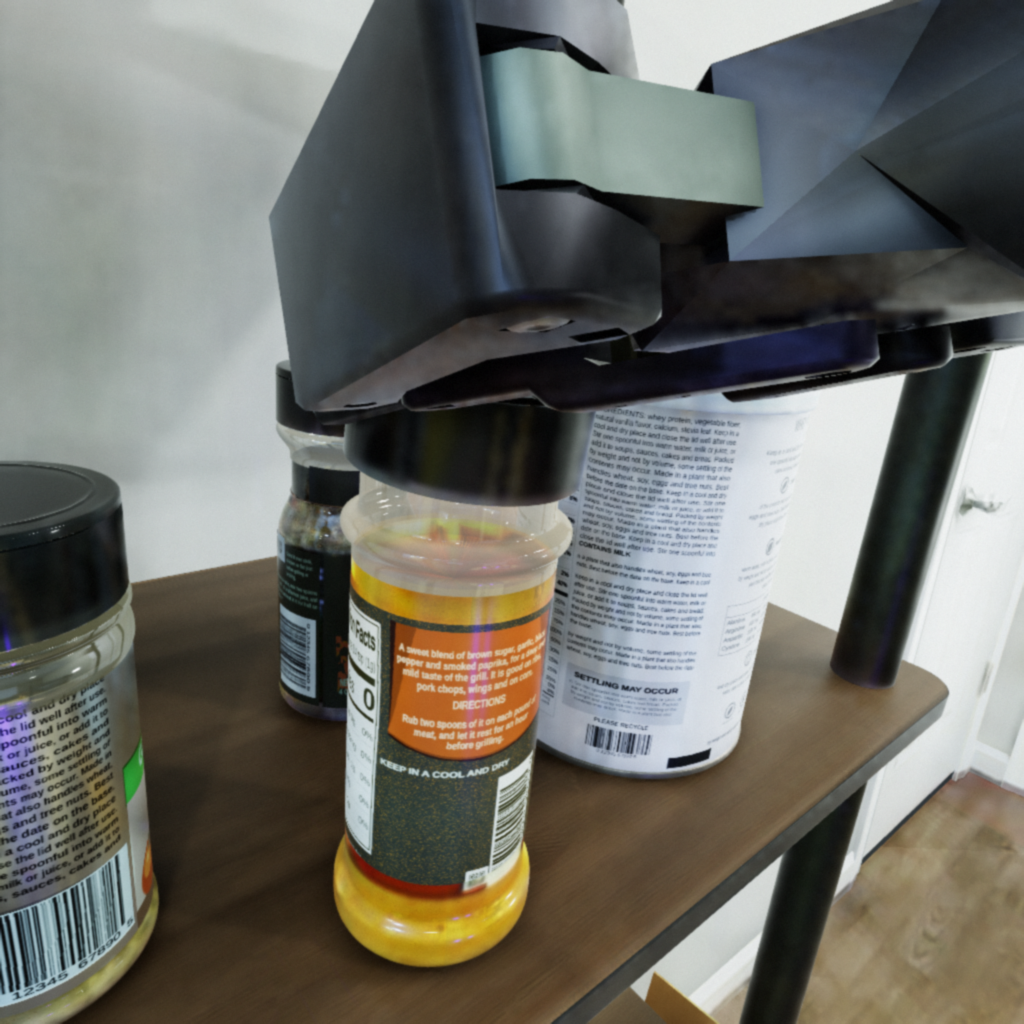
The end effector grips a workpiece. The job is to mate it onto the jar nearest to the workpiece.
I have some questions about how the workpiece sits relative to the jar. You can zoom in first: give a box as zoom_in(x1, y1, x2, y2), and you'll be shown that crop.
zoom_in(240, 310, 610, 680)
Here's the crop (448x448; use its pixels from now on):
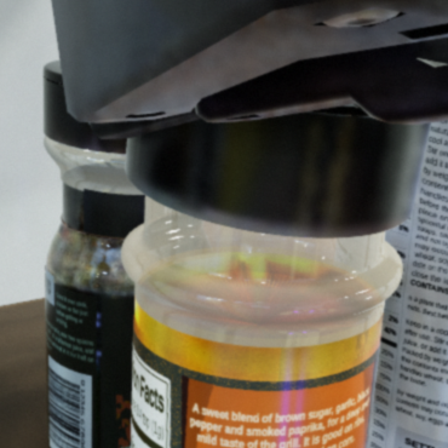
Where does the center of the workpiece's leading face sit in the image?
(271, 182)
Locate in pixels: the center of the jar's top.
(265, 238)
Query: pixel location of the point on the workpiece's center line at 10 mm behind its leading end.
(279, 132)
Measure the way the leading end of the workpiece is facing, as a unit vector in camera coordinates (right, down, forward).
[-0.16, 0.92, 0.36]
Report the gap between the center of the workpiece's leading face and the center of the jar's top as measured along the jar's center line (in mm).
11 mm
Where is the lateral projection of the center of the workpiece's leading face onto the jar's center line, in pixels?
(269, 182)
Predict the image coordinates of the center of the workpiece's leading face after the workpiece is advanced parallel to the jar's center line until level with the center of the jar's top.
(267, 238)
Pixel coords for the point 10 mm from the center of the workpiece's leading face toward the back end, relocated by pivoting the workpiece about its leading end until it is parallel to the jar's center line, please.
(275, 131)
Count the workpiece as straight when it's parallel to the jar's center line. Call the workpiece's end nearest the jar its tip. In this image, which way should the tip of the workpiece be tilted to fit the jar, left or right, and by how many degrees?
Right, 4 degrees
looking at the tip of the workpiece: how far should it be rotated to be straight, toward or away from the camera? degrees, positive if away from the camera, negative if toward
-3°
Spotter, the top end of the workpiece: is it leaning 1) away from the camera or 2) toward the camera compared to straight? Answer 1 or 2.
2
